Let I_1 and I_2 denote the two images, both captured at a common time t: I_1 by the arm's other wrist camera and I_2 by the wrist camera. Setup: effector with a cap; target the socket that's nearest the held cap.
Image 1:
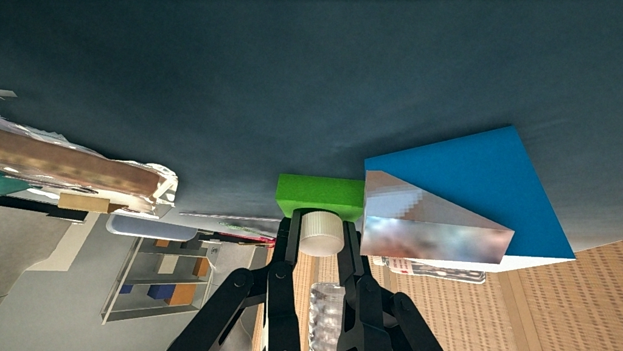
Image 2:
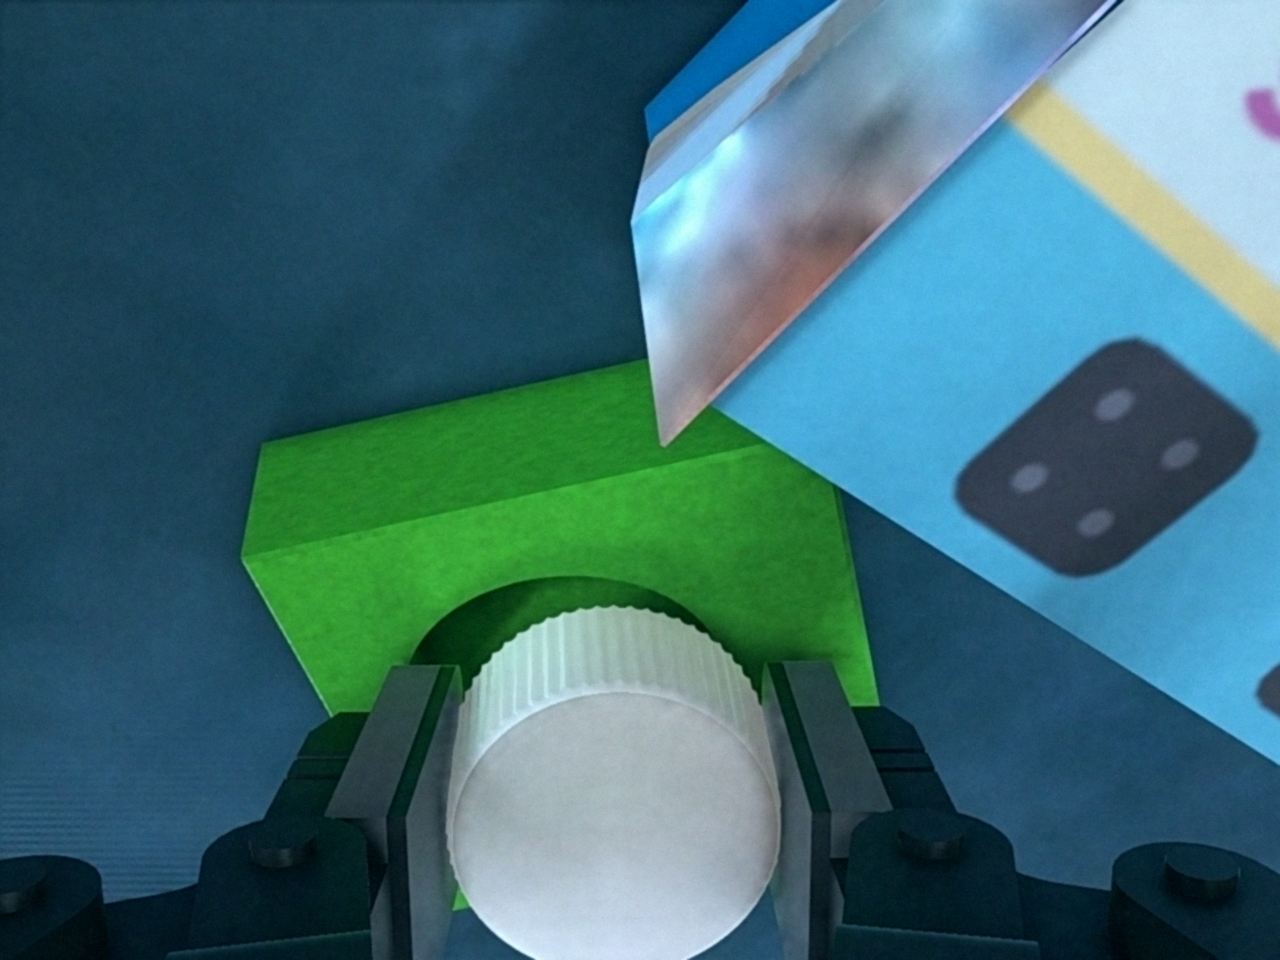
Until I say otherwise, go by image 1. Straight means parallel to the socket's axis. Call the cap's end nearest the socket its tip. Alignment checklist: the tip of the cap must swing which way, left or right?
right
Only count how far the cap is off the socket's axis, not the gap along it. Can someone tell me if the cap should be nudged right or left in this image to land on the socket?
It should be nudged left.
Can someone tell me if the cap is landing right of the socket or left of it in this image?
It's landing right of it.
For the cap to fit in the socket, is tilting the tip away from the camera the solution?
No
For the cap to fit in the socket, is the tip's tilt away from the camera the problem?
Yes
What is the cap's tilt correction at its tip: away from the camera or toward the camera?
The tip needs 22° toward the camera.
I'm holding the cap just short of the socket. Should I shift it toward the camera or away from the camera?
I should shift it toward the camera.
